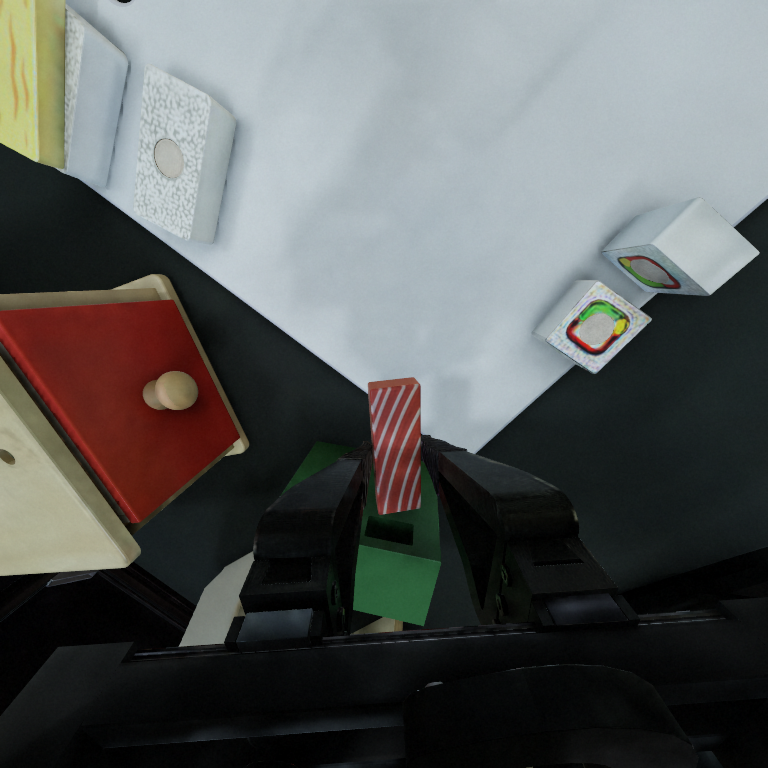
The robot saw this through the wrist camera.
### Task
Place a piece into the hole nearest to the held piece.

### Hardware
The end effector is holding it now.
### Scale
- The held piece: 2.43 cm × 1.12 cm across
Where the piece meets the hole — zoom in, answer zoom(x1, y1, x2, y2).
zoom(250, 340, 500, 590)
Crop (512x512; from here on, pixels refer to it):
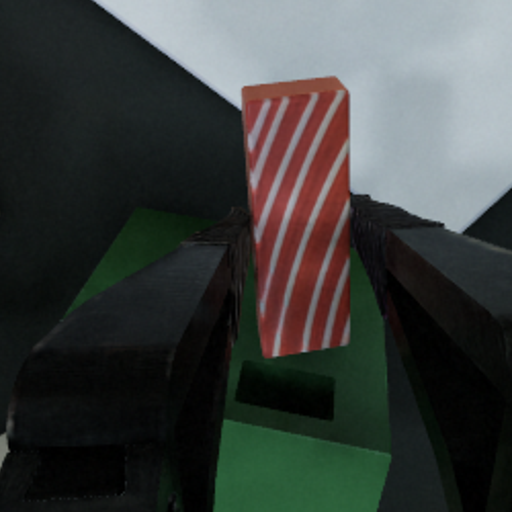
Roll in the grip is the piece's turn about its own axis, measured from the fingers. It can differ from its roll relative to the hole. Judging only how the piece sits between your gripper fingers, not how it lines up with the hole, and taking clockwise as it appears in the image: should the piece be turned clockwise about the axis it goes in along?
Yes
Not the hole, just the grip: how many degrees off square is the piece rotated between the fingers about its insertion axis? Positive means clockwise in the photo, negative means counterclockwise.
-8°
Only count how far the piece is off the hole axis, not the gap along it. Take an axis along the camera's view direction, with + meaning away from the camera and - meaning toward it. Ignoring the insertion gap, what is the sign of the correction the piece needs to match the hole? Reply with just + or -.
-
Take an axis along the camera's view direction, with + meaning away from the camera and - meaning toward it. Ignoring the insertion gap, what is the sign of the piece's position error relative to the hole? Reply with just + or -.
+
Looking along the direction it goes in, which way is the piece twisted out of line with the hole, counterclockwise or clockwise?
It's twisted 17° counterclockwise out of line.
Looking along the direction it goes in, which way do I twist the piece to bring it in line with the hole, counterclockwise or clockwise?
Twist it 17° clockwise.
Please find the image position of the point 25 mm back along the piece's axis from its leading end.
(300, 263)
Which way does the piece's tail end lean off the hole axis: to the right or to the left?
left
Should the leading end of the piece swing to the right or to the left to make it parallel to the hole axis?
left
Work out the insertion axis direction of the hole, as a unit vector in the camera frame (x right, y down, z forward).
[-0.11, 0.92, 0.37]
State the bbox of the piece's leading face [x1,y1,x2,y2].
[257, 317, 350, 360]
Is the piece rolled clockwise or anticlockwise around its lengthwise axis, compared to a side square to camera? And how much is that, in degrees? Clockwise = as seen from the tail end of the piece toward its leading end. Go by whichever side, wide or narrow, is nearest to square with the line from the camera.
anticlockwise, 10 degrees
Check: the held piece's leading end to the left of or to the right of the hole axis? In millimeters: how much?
right, 2 mm
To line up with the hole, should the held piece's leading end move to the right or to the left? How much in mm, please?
left, 2 mm
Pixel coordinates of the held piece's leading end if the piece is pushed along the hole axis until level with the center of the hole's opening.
(296, 378)
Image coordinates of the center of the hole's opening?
(286, 388)
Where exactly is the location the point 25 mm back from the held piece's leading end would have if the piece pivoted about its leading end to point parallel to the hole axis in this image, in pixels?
(315, 266)
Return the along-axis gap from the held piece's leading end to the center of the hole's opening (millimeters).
15 mm
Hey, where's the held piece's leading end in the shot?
(303, 338)
